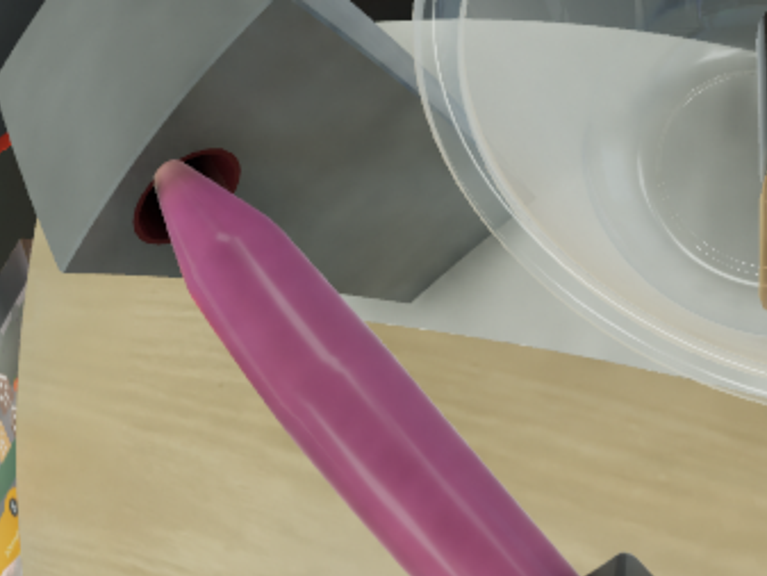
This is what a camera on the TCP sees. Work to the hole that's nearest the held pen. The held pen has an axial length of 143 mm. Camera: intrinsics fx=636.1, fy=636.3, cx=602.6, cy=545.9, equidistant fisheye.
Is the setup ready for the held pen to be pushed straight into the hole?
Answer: Not yet. Tilt the held pen's back end 4.8° to the left and 4.3° nearer to the camera, pivoting on its leading end. Move the held pen 0.5 mm to the right and 9.4 mm further from the camera. Then push it straight in.
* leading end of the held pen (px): (164, 169)
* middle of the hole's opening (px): (187, 198)
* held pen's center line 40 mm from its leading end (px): (420, 491)
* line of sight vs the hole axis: 51.3°
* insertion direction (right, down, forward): [-0.58, -0.80, -0.15]
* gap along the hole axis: 2.7 mm
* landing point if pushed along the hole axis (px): (155, 152)
